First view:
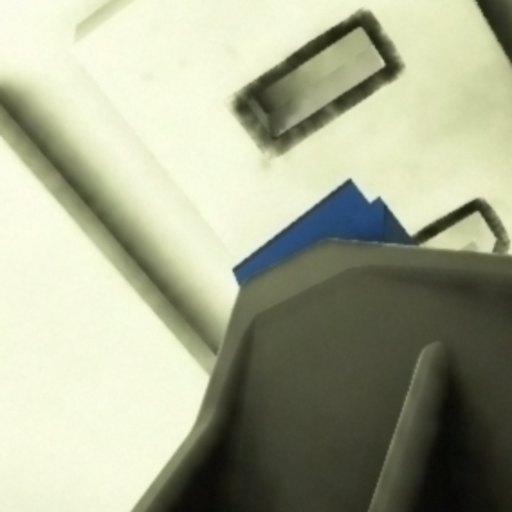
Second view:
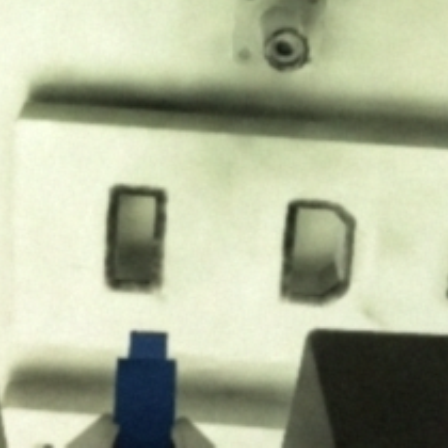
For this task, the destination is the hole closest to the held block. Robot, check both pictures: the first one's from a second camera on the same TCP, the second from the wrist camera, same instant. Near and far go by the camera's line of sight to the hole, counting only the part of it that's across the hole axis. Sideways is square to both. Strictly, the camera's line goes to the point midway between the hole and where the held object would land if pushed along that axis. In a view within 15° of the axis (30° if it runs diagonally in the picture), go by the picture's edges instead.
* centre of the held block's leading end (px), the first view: (304, 241)
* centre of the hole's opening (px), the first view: (316, 85)
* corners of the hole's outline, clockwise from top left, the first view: (245, 102), (360, 24), (387, 67), (273, 142)
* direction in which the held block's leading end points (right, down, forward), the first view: [-0.14, -0.46, 0.88]
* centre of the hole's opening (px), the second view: (134, 239)
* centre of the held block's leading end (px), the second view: (148, 382)
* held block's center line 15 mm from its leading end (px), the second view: (144, 436)
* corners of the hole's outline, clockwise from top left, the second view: (118, 194), (156, 197), (150, 284), (113, 281)
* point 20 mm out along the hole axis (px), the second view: (128, 297)
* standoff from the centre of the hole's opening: 29.7 mm
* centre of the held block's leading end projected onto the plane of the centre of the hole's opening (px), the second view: (154, 283)
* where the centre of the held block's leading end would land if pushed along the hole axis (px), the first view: (277, 144)
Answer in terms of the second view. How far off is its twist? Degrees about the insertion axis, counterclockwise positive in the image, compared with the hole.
+3
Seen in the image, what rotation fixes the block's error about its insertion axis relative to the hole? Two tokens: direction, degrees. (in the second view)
clockwise 3
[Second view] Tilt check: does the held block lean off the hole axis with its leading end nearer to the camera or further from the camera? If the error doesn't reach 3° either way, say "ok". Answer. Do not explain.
further
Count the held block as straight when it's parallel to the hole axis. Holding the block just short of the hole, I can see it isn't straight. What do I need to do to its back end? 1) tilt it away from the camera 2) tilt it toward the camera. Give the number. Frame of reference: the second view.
1
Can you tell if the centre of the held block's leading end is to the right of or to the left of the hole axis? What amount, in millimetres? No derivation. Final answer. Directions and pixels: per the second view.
right, 4.7 mm
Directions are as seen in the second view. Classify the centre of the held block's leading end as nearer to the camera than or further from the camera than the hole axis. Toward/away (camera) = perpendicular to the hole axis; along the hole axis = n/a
further
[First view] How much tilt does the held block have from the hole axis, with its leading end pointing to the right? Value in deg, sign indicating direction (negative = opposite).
-7
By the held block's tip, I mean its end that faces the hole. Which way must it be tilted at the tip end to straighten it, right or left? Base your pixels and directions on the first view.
right
